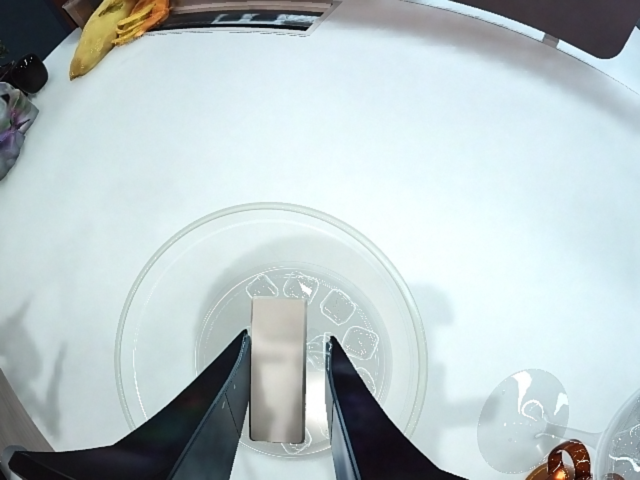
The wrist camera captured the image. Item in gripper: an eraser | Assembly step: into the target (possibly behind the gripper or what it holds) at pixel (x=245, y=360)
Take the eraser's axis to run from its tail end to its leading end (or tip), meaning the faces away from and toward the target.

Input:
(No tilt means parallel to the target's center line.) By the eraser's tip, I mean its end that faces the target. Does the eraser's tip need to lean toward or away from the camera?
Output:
It needs to lean toward the camera.
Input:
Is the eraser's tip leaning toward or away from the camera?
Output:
It's leaning away from the camera.
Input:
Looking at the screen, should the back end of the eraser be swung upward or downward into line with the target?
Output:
upward
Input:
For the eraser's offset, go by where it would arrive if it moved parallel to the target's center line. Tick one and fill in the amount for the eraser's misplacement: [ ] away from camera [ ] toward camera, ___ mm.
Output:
Toward camera, 19 mm
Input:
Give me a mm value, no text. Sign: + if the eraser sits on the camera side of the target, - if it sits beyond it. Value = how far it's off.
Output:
19
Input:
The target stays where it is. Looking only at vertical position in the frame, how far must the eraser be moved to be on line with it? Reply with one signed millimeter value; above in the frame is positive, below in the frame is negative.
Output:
+3 mm
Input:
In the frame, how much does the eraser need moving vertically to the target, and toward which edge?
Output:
3 mm, toward the top edge
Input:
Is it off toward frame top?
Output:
No
